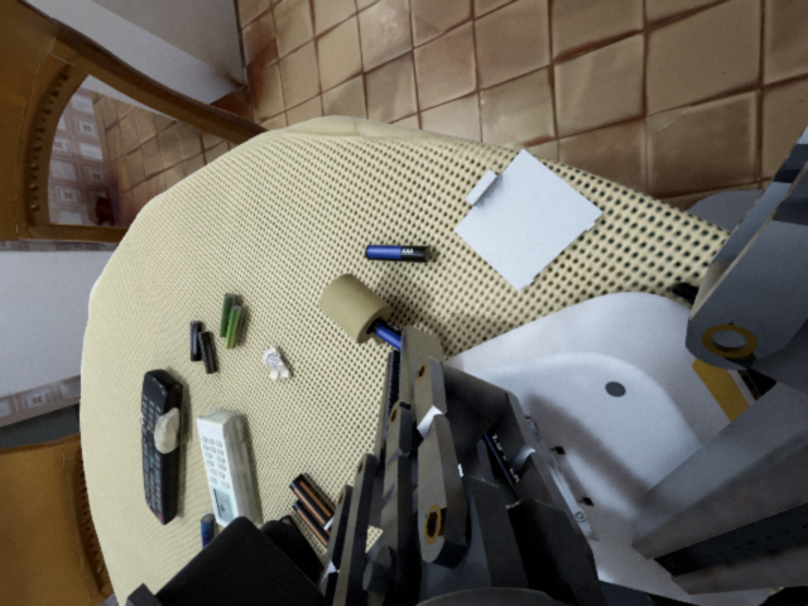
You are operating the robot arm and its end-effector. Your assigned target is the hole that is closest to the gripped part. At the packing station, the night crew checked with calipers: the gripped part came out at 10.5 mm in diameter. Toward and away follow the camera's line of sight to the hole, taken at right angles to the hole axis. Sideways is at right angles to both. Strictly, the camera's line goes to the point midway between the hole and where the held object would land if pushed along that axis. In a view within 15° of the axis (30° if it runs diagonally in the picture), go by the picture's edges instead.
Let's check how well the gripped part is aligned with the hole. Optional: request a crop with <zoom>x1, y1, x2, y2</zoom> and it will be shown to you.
<zoom>340, 270, 470, 400</zoom>
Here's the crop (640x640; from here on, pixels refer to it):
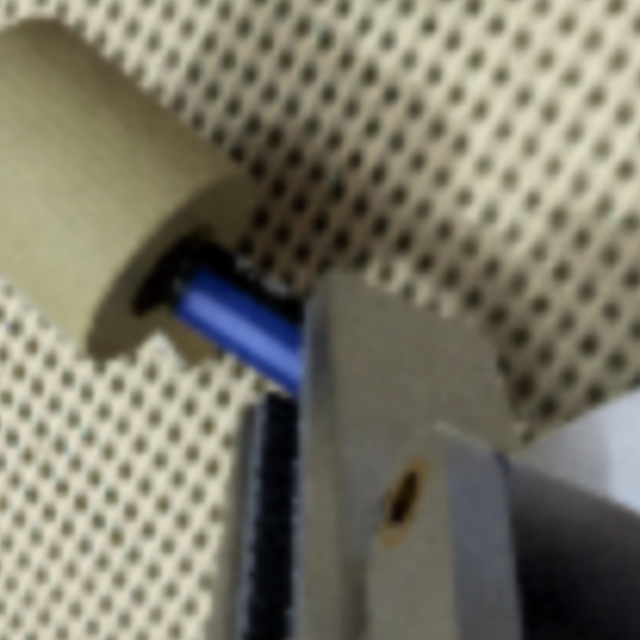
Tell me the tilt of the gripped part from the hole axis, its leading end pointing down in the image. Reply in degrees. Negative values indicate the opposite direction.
8
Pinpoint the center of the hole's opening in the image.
(174, 270)
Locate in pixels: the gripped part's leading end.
(187, 274)
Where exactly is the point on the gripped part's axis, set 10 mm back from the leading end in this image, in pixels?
(256, 318)
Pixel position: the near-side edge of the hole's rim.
(159, 257)
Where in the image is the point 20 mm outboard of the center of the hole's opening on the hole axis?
(296, 377)
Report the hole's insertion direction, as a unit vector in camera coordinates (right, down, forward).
[-0.74, -0.61, 0.29]
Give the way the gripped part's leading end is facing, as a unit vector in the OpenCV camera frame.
[-0.83, -0.52, 0.20]
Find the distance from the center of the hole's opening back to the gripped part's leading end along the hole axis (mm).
1.6
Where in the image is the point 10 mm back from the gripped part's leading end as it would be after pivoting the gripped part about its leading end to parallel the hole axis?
(248, 327)
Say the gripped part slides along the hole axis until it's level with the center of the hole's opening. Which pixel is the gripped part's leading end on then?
(178, 265)
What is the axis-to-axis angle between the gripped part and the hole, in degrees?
9
